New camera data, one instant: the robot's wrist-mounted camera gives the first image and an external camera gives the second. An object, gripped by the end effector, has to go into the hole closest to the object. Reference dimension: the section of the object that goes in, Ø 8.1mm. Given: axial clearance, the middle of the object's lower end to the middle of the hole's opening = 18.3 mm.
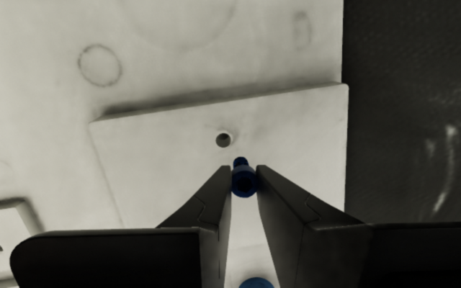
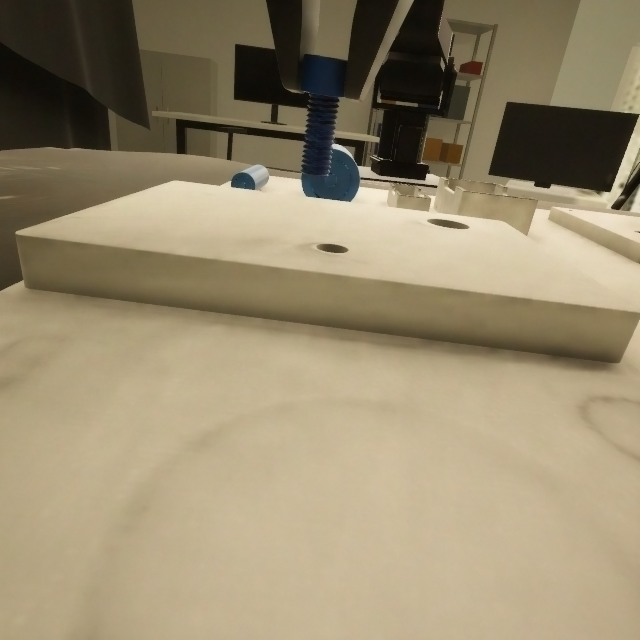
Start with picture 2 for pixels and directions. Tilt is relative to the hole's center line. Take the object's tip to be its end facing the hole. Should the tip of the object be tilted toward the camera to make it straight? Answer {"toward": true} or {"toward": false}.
{"toward": true}
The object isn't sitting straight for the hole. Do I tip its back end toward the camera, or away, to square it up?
Away
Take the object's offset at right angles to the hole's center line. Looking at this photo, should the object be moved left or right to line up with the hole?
It should be moved right.
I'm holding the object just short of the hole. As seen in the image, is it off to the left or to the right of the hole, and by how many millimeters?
To the left, 7.2 mm
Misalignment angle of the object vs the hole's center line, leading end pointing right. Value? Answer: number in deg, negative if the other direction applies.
-1
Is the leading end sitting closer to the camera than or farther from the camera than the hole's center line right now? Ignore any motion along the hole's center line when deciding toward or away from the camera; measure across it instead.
farther
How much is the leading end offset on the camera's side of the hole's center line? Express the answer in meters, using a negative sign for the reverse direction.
-0.0081
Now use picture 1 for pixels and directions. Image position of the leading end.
(240, 163)
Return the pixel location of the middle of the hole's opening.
(223, 140)
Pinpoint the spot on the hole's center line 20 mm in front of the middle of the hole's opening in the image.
(224, 153)
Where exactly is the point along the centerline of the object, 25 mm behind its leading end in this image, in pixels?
(243, 181)
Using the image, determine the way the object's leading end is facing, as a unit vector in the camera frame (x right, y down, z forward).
[-0.02, -0.24, 0.97]
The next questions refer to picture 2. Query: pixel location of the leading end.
(314, 173)
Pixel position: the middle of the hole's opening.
(332, 247)
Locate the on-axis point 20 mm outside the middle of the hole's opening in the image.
(341, 173)
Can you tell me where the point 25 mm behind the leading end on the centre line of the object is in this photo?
(327, 71)
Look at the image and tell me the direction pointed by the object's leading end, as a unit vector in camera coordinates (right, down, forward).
[-0.13, 0.84, 0.52]
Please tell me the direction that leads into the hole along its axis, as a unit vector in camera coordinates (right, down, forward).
[-0.11, 0.90, 0.41]
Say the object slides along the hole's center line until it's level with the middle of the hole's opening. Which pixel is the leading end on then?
(308, 237)
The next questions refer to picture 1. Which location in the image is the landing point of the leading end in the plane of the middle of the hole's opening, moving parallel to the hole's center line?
(237, 150)
